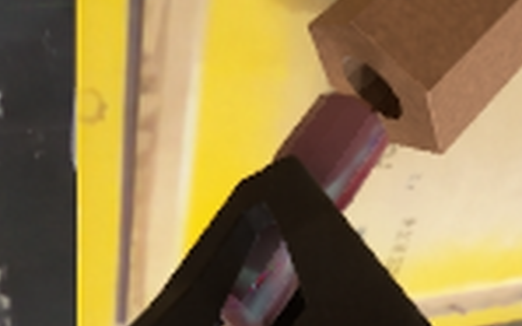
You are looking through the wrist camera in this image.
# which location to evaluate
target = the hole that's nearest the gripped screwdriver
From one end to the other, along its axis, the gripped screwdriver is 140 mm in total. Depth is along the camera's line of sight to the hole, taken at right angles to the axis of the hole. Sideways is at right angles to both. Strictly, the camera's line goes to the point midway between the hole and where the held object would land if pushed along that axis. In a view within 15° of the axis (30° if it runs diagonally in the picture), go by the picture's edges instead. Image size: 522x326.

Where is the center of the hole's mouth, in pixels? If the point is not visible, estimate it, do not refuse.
(371,88)
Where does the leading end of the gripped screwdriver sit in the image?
(360,111)
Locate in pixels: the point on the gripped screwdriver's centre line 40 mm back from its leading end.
(264,247)
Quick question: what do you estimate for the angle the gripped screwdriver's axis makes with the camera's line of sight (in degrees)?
61°
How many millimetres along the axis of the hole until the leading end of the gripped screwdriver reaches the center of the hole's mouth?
9.4 mm
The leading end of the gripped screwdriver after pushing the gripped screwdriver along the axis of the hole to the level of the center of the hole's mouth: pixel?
(384,86)
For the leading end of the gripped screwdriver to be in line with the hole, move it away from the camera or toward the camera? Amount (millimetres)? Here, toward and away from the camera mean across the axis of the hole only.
Hard to tell from this view: probably between 1.0 mm toward and 10.0 mm away. I'd look again from closer, or from another side.
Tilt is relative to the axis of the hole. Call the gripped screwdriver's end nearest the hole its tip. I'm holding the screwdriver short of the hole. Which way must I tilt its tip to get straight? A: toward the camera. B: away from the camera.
A
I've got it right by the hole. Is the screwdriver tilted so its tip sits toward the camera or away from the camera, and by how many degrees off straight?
Tip away from the camera, 10°
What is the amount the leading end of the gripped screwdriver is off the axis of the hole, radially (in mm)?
7.7 mm
